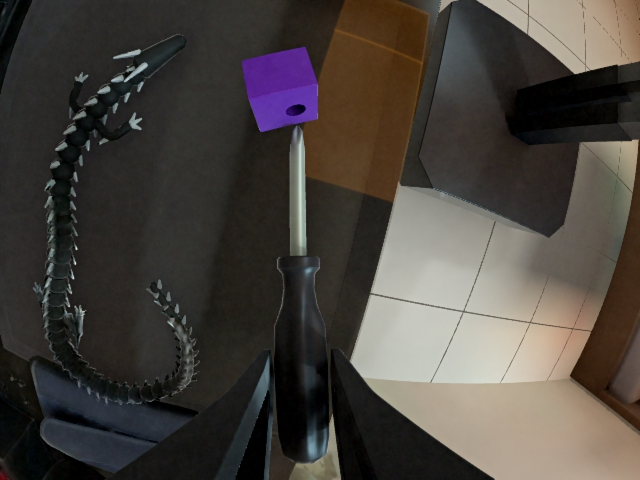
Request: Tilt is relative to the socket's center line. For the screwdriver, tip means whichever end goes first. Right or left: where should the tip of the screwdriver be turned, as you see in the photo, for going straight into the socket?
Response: left
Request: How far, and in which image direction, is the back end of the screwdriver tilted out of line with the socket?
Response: 13° to the left
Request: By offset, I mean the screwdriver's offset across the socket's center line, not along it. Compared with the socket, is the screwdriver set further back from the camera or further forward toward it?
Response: Further back
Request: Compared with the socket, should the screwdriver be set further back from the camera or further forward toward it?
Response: Further forward
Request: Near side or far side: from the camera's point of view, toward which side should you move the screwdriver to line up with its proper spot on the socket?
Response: Near side
